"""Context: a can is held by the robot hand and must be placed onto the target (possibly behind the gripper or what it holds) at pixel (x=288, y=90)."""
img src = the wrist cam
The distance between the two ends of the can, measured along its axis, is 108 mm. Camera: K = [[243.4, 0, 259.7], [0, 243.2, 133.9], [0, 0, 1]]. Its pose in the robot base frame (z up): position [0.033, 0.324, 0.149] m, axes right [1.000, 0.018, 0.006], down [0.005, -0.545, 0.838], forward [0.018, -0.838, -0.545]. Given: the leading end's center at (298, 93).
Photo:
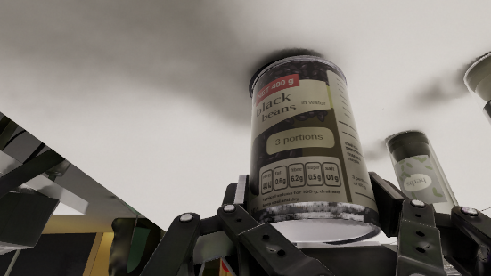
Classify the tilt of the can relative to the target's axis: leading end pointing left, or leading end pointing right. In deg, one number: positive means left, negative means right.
-1.0
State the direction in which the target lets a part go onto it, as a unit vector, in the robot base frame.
[0.00, 0.00, -1.00]
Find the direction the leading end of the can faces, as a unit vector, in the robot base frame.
[0.02, -0.01, -1.00]
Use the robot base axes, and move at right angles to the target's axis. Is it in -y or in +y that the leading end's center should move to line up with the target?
-y
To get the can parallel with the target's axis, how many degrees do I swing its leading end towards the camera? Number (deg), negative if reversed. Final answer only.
0.8
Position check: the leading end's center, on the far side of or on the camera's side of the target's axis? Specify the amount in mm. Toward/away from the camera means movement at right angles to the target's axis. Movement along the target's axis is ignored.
Camera's side, 5.3 mm
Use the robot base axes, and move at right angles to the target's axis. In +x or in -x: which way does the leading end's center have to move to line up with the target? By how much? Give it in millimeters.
-x, 6.3 mm
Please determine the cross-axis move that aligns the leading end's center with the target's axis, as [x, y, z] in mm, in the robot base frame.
[-6.3, -6.7, 0.0]
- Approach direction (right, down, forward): [-0.01, -0.84, 0.55]
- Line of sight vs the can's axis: 47.2°
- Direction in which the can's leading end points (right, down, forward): [0.01, -0.83, 0.55]
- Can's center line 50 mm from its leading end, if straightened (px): (304, 147)
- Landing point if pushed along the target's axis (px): (297, 84)
